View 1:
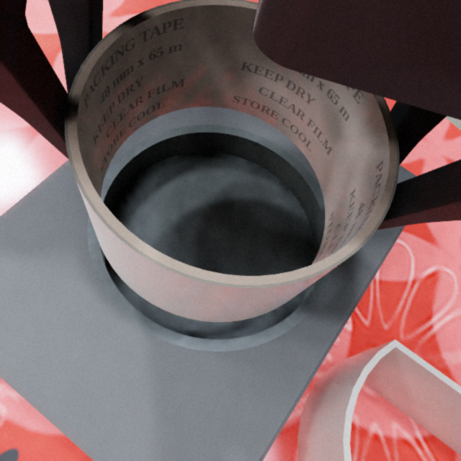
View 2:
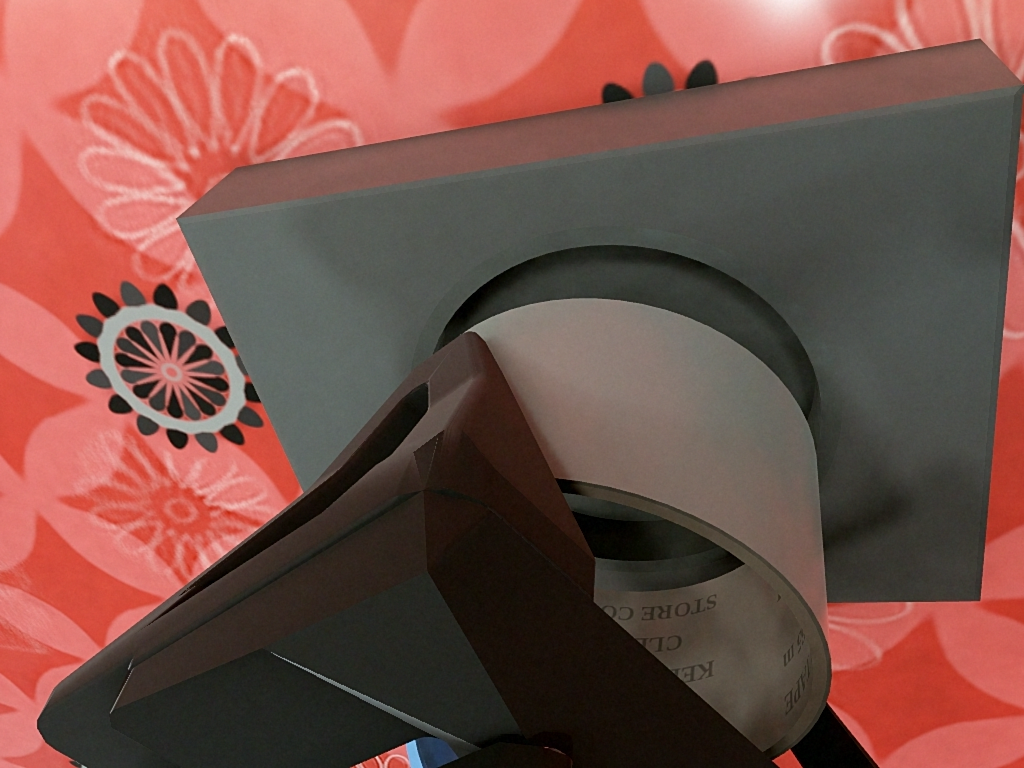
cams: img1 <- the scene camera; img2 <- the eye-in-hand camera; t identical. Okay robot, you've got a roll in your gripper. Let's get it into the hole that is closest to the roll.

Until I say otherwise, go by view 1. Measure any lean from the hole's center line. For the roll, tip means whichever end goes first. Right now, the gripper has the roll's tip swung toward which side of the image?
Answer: Left

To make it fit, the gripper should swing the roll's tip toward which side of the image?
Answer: Right

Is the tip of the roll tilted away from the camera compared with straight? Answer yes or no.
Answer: yes

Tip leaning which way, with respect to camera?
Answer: Away from the camera.

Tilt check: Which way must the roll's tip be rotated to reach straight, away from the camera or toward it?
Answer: The tip must be rotated 4° toward the camera.

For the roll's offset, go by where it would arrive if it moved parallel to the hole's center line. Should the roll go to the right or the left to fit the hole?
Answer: It should go to the right.

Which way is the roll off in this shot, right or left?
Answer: It's off to the left.
